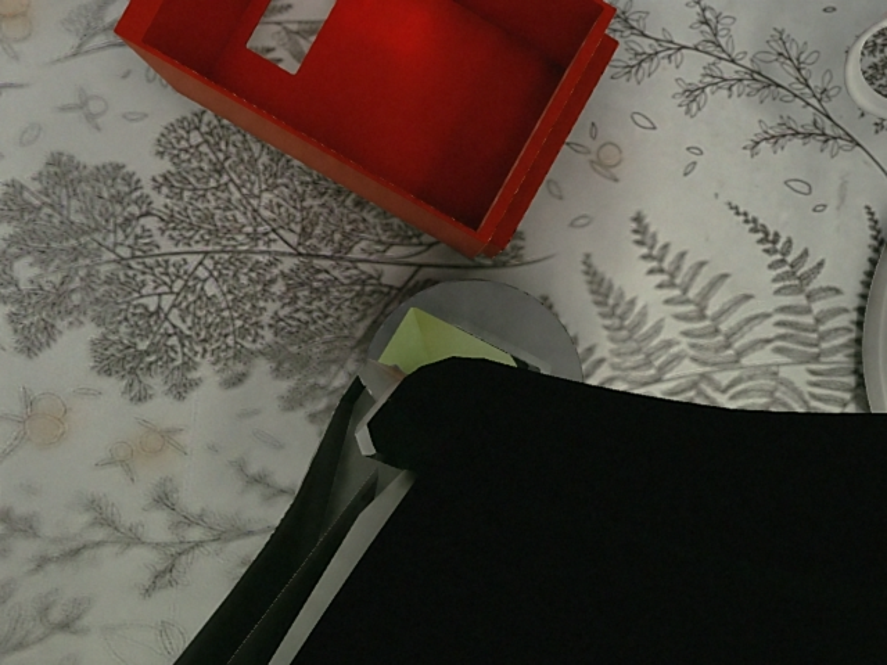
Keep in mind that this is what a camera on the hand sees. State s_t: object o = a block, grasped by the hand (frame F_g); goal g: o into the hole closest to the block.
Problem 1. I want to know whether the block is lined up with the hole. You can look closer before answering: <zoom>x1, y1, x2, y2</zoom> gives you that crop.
<zoom>270, 160, 640, 530</zoom>
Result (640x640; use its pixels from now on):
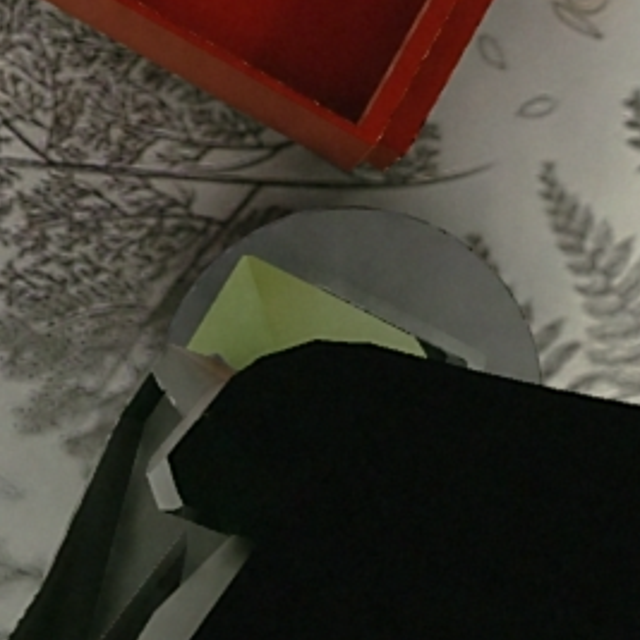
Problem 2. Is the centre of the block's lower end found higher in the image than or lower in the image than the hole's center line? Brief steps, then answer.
Leading end at (280,376), hole at (351,400)
Gap along the axis ≈ 21.6 mm
Pushed straight in, it lands at (276,360)
Its miss has a component of 40.7 px toward the top of the picture
Scale that way ≈ 6.79 px/mm
Offset = 40.7 / 6.79 = 6.0 mm
So: higher
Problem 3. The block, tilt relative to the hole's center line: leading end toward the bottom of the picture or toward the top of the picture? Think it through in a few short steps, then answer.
Leading end at (280,376)
10 mm back along its center line: (293,419)
If it were straight, that would be at (283,386)
The difference has a component of 34.0 px toward the bottom of the picture
At about 8.78 px/mm, that's 34.0 / 8.78 = 3.9 mm
Its tail end leans asin(3.9 / 10) = 23° that way, so its leading end points toward the top of the picture
So: up
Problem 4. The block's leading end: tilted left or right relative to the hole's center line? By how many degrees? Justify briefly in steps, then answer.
Leading end at (280,376)
10 mm back along its center line: (293,419)
If it were straight, that would be at (283,386)
The difference has a component of 10.9 px right
At about 8.84 px/mm, that's 10.9 / 8.84 = 1.2 mm
Its tail end leans asin(1.2 / 10) = 7° that way, so its leading end points left
So: left, 7 degrees
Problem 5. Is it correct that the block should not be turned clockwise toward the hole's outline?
Yes
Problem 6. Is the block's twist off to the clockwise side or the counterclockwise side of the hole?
clockwise
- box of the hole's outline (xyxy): [230, 280, 470, 519]
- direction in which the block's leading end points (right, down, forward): [-0.17, -0.41, 0.90]
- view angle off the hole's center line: 10 degrees
